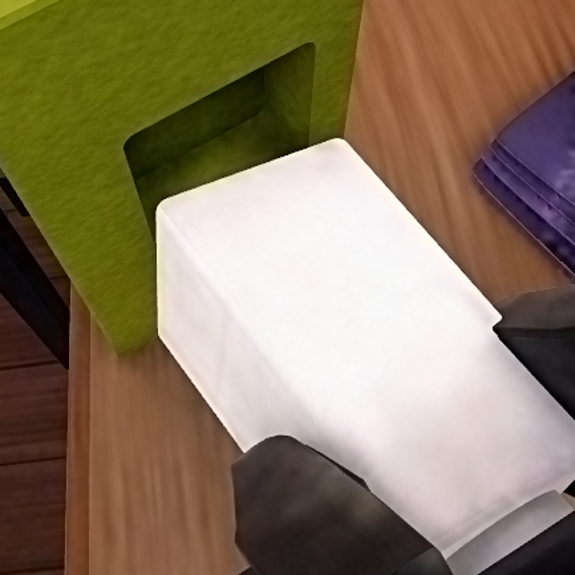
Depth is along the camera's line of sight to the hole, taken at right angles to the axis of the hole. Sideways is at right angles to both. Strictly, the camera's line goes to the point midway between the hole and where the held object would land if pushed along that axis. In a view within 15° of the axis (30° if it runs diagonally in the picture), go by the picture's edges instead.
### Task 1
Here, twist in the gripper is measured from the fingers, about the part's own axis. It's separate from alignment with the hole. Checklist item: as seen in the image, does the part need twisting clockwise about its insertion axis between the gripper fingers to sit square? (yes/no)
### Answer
No
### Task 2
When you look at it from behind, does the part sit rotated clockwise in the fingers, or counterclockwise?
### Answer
clockwise
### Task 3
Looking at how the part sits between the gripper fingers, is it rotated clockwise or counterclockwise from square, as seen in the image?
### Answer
Clockwise
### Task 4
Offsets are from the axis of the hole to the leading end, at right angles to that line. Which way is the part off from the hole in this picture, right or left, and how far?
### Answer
Left, 6.5 mm
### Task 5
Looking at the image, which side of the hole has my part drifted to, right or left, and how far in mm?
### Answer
Left, 6.5 mm
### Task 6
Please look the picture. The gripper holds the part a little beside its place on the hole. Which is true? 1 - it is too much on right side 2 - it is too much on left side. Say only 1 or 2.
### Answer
2
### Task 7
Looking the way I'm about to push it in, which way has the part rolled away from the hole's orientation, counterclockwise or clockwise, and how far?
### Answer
Clockwise, 14°.
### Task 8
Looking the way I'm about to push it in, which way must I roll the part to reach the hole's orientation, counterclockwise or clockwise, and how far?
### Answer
Counterclockwise, 14°.
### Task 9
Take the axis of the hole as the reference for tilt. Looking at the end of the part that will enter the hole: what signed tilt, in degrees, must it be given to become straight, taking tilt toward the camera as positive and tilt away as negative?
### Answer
9°
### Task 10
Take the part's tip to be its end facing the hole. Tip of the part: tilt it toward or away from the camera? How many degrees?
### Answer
Toward, 9°
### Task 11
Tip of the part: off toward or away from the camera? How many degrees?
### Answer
Away, 9°
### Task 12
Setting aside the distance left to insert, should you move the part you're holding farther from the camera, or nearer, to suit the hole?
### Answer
Nearer
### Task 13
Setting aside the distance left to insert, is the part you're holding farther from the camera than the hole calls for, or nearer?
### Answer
Farther
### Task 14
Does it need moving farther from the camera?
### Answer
No.
